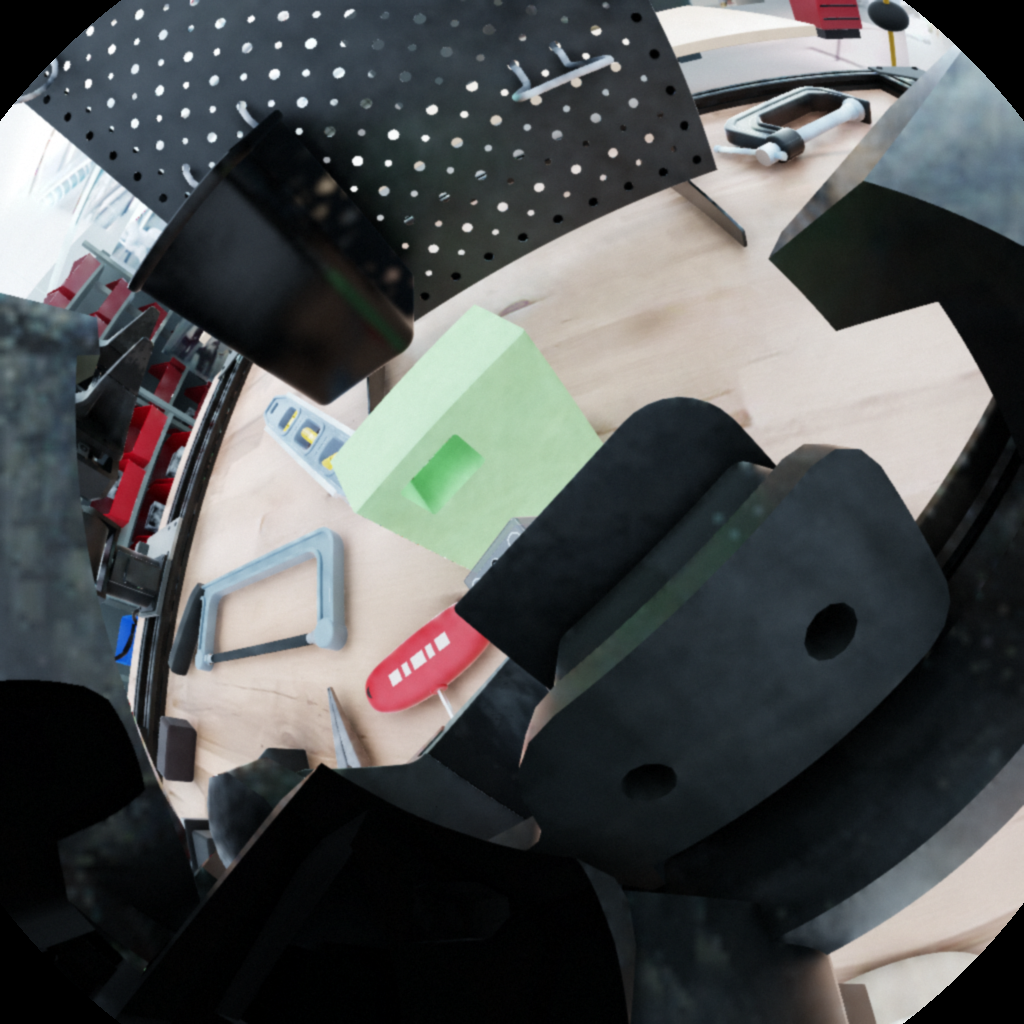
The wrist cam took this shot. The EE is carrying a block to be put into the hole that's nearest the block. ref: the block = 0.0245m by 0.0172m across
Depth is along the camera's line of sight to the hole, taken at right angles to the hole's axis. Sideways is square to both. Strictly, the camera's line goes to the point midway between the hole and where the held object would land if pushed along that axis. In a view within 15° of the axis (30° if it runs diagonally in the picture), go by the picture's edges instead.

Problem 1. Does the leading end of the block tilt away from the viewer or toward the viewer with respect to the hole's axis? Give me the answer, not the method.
toward
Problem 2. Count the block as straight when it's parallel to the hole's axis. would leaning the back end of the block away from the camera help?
no
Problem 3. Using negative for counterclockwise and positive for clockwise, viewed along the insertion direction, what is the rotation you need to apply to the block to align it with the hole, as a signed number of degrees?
+20°
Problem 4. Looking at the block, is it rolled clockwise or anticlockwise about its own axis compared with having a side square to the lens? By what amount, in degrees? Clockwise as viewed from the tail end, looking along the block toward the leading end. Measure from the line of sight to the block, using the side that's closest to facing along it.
31° anticlockwise
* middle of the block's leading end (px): (504, 547)
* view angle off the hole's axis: 43°
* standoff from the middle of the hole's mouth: 36.7 mm
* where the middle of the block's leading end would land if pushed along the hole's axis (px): (444, 474)
